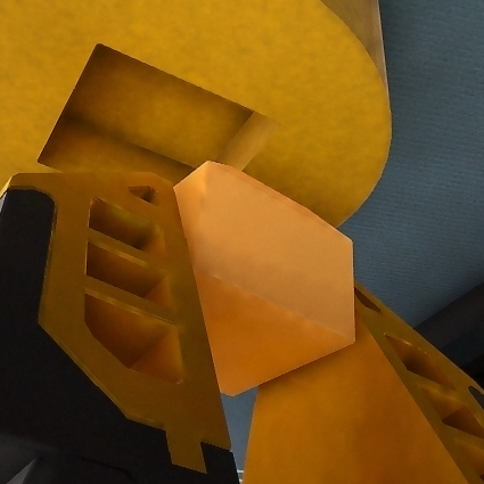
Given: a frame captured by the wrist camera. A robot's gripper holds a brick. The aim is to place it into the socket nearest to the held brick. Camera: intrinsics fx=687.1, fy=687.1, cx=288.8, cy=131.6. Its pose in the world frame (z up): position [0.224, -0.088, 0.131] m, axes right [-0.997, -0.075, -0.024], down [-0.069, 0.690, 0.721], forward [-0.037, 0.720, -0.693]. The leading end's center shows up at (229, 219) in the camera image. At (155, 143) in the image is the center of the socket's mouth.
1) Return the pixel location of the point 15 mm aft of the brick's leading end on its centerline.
(220, 291)

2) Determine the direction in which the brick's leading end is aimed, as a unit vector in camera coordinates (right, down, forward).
[0.04, -0.74, 0.68]

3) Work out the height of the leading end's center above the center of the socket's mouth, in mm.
16.0

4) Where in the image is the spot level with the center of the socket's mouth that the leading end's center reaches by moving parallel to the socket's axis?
(236, 155)

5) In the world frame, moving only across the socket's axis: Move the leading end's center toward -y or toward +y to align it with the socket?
-y

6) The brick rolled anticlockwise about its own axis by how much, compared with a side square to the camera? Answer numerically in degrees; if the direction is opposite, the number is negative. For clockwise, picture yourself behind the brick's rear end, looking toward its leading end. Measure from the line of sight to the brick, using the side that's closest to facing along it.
-34

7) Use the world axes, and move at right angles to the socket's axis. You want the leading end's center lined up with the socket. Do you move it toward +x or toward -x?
+x

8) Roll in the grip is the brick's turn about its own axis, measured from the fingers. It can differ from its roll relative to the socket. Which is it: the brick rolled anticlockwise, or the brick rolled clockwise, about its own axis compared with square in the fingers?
Clockwise

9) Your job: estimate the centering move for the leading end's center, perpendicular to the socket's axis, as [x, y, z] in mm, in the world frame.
[16.2, -1.9, 0.0]

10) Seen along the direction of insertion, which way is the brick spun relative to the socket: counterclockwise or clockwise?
It's spun clockwise.

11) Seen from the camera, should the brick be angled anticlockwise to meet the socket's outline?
Yes

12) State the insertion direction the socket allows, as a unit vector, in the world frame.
[0.00, 0.00, -1.00]

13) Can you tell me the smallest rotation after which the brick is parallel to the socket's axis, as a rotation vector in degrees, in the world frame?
[1, -1, 0]

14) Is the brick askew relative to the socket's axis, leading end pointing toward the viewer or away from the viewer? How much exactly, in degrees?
1 degree toward
